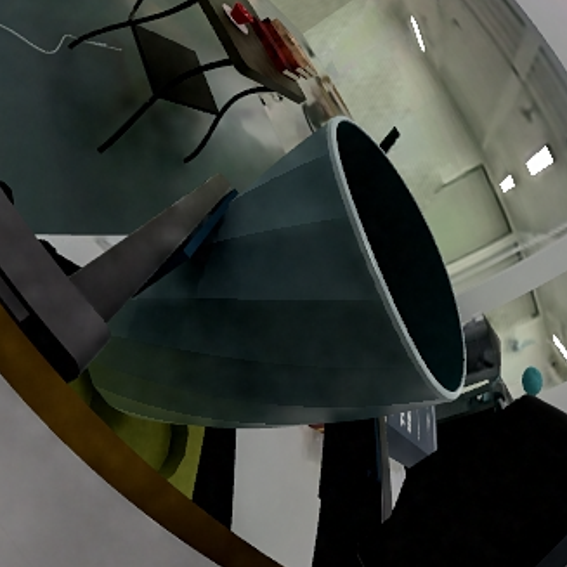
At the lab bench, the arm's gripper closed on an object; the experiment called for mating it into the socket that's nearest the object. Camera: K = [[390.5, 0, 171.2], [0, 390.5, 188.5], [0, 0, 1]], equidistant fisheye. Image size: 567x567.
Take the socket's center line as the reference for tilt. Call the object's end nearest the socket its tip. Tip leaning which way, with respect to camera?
Away from the camera.

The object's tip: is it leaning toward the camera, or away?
away

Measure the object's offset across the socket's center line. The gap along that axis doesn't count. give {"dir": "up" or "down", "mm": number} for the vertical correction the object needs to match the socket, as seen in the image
{"dir": "down", "mm": 34.4}
